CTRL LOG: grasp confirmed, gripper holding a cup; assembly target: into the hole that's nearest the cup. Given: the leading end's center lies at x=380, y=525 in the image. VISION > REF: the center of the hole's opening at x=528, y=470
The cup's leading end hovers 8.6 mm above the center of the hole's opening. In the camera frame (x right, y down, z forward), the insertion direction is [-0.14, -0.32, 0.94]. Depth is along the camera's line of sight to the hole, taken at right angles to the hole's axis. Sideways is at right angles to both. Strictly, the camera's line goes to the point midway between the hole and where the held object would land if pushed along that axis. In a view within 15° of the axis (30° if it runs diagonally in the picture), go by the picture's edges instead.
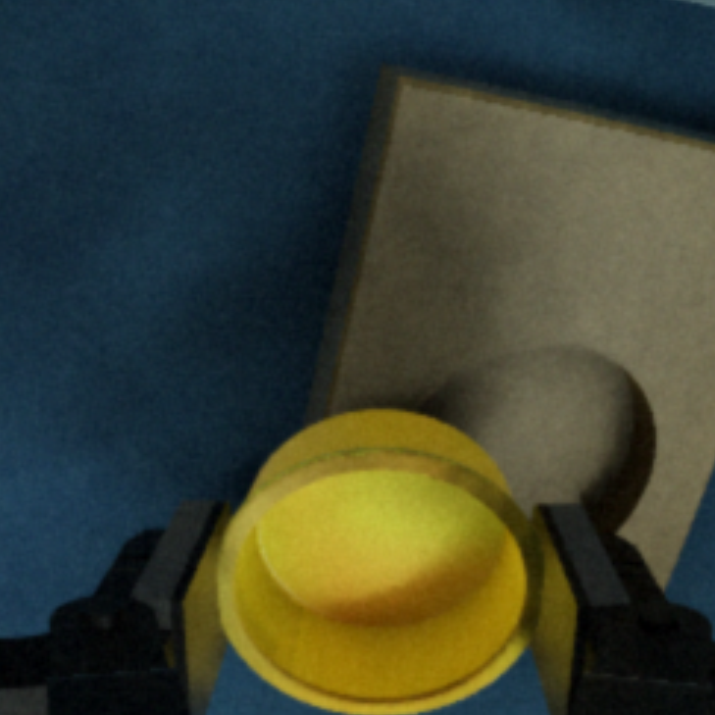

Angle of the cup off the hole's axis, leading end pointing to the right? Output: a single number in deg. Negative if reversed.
+9

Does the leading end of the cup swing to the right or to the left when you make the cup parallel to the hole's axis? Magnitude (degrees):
left, 9 deg

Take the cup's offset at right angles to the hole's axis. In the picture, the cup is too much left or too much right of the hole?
Too much left

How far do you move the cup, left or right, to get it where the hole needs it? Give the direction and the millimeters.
25.2 mm right

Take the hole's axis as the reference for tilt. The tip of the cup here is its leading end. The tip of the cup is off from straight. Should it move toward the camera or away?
toward

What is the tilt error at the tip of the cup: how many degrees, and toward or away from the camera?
5° away from the camera

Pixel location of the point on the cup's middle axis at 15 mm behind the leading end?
x=379, y=581

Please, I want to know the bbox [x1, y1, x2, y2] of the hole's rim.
[391, 342, 655, 583]

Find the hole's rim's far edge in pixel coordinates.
x=567, y=567

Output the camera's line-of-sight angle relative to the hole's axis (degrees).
35 deg

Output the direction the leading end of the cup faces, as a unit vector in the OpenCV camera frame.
[0.04, -0.32, 0.95]

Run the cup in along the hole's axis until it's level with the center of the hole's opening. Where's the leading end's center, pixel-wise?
x=371, y=496
